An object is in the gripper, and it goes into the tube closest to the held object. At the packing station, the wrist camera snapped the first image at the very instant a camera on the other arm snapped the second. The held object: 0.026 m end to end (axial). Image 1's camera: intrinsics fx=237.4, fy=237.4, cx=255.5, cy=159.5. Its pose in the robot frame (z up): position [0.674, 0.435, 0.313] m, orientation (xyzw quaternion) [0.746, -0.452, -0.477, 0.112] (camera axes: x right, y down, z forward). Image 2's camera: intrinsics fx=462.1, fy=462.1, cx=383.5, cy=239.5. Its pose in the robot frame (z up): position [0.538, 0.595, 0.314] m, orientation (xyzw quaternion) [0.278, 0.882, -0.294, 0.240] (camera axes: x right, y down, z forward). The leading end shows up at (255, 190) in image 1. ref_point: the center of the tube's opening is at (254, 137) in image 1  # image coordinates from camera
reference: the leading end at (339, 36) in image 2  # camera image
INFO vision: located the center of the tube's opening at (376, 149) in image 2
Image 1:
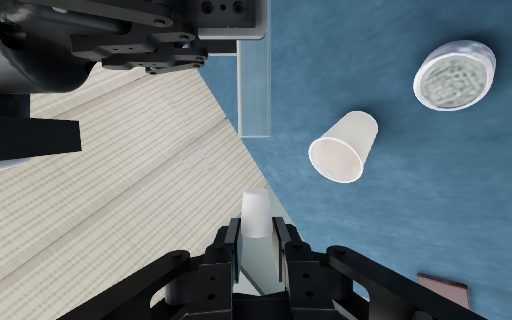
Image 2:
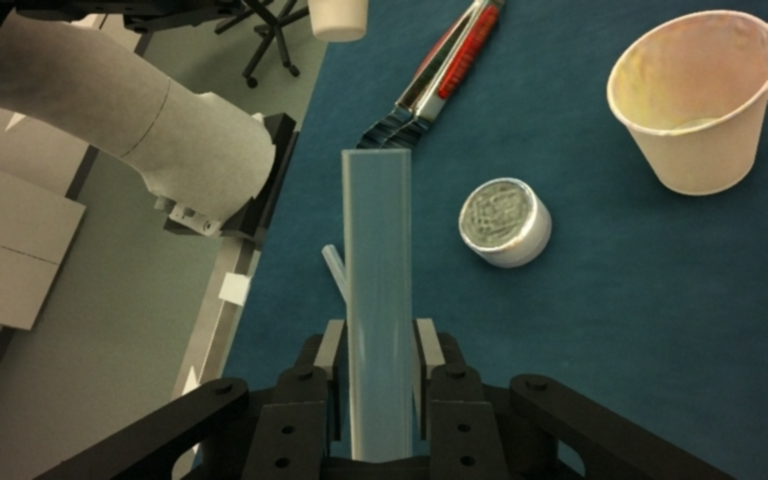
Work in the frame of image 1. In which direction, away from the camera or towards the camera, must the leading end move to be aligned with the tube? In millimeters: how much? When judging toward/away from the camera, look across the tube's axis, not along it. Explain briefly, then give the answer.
Image 1: leading end at (255, 190), tube at (254, 137)
Image 2: leading end at (339, 36), tube at (376, 149)
Let g be the gap along the axis, d the offset away from image 1's camera, and s the offset to the right in image 1
s ≈ 0.3 mm
In image 1 it looks 32.6 mm out along the axis: 1.0 g - 0.02 d = 32.6
In image 2 it looks -9.9 mm across the axis (right is positive): 1.0 d + 0.01 s = -9.9
Solving: g = 32.4 mm, d = -9.9 mm
So: 9.9 mm away
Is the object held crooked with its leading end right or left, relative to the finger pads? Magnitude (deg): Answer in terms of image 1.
0°
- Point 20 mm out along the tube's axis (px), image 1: (255, 168)
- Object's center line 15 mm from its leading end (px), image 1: (256, 213)
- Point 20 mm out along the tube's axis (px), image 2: (374, 80)
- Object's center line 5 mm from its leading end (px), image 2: (338, 17)
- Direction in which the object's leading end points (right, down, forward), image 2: [0.03, 0.98, 0.19]
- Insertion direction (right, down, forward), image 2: [0.02, 0.98, 0.19]
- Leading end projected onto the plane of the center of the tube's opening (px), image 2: (343, 149)
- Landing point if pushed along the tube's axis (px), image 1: (255, 137)
